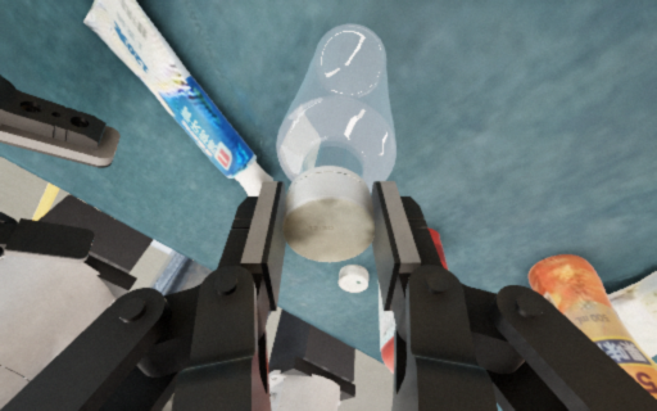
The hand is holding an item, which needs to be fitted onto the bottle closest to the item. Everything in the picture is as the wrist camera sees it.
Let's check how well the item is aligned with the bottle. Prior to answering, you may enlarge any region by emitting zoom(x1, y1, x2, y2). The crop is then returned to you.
zoom(270, 130, 400, 260)
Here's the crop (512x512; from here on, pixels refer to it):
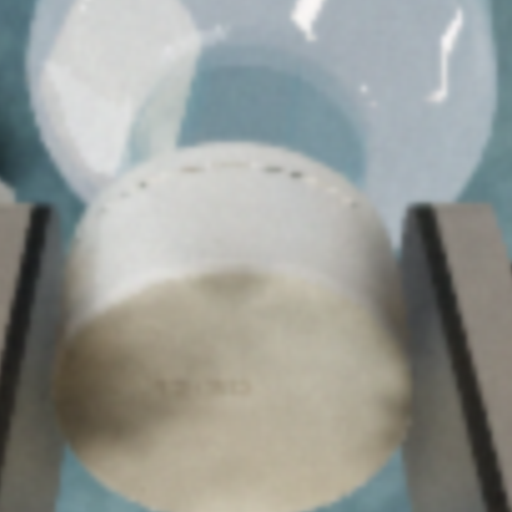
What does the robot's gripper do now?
Tilt the item's back end 7° left, pivoting on its leading end. Then guide it straight on.
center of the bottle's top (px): (234, 242)
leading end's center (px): (231, 278)
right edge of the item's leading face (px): (391, 294)
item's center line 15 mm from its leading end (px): (232, 391)
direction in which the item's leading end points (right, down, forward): [-0.01, -0.66, 0.75]
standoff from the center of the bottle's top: 5.9 mm
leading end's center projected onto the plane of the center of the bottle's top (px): (237, 240)
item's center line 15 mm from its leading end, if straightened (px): (212, 389)
